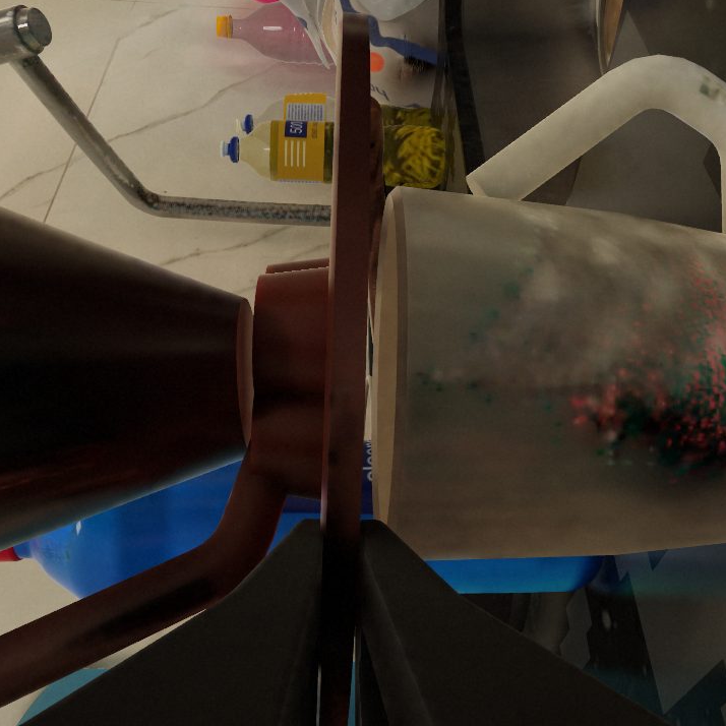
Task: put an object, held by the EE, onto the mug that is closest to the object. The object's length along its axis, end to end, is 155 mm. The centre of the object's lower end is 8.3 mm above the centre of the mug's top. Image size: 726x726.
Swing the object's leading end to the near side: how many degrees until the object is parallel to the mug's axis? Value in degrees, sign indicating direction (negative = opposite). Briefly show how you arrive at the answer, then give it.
Leading end at (350, 372)
50 mm back along its center line: (94, 365)
If it were straight, that would be at (94, 366)
The difference has a component of 0.0 px to the near side
At about 1.52 px/mm, that's 0.0 / 1.52 = 0.0 mm
Its rear end leans asin(0.0 / 50) = 0° that way
Final answer: 0

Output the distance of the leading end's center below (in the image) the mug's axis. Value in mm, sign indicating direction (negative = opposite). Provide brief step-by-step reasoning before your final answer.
Leading end at (350, 372), mug at (382, 371)
Gap along the axis ≈ 8.3 mm
Pushed straight on, it lands at (392, 374)
Its miss has a component of 2.0 px toward the bottom of the picture
Scale that way ≈ 4.59 px/mm
Offset = 2.0 / 4.59 = 0.4 mm
Final answer: 0.4

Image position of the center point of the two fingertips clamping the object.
(339, 559)

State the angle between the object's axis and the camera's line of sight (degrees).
88 deg

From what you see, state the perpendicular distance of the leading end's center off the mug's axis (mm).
27.7 mm
